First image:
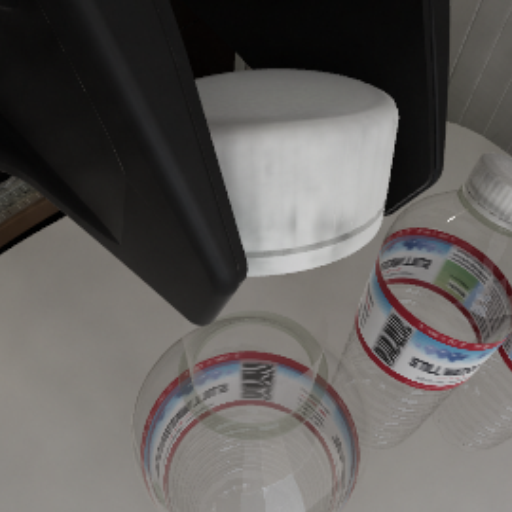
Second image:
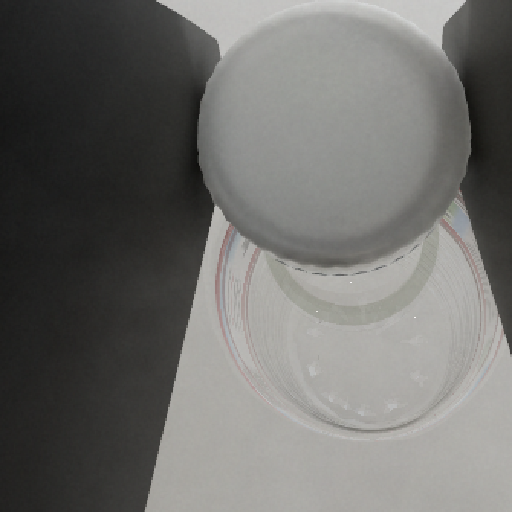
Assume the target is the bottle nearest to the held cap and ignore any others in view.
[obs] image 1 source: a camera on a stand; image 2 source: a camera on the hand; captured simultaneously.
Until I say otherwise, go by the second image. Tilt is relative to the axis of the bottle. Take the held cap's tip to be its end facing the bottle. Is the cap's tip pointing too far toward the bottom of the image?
No
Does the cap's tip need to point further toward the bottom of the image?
Yes
